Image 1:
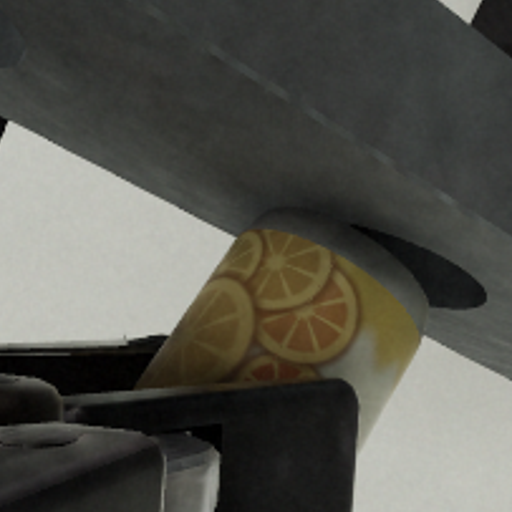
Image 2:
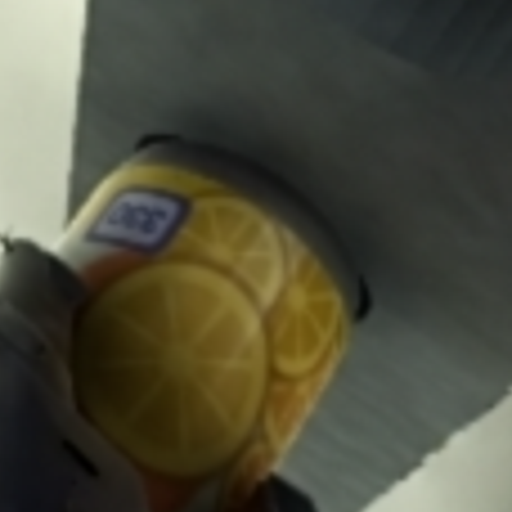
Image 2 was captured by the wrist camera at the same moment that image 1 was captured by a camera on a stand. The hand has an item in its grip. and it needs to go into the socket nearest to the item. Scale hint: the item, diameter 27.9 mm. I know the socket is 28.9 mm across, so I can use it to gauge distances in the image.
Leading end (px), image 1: (343,270)
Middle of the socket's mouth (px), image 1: (387,267)
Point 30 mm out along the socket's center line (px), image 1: (315,473)
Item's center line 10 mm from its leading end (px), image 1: (306,330)
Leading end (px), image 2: (240,238)
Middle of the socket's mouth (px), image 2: (250,229)
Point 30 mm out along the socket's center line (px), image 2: (69,479)
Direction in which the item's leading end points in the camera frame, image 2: [0.50, -0.57, 0.65]
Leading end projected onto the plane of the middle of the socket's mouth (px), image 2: (260,211)
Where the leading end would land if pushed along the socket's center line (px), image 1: (352,247)

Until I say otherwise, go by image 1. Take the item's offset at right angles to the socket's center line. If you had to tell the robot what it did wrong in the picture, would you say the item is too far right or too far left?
I'd say it's too far left.

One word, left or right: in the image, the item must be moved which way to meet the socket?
right

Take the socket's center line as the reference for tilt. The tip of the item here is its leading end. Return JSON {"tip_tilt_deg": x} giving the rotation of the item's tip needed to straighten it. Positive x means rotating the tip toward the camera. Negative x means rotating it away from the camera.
{"tip_tilt_deg": 10}

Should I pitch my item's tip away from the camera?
No.

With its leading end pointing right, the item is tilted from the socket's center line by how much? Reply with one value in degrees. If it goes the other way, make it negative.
11

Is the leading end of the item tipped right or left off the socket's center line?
Right

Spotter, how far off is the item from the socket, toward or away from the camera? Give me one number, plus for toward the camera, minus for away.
+3.5 mm

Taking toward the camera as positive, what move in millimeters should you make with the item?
-3.5 mm
